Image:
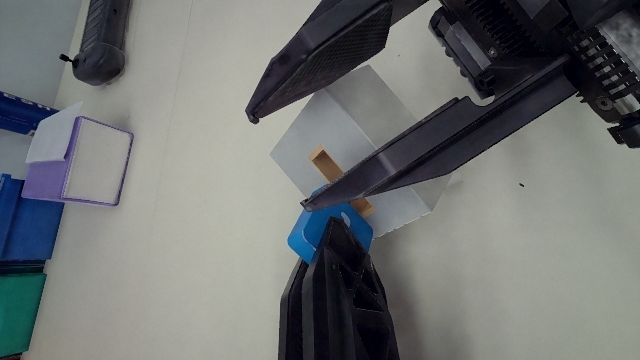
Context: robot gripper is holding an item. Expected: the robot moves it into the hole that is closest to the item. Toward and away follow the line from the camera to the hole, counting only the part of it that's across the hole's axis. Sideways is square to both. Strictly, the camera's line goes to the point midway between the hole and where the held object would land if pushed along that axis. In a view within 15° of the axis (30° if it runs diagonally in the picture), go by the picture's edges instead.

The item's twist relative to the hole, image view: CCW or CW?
CW
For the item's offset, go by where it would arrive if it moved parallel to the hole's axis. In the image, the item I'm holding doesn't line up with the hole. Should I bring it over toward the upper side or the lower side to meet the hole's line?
upper
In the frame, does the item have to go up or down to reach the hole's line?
It has to go up in the frame.
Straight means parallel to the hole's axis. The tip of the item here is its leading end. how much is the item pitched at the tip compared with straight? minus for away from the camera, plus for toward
-5°
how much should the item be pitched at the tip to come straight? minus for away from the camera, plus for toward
+5°
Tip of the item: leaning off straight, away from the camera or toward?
Away
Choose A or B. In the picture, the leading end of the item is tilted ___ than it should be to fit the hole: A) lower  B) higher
B
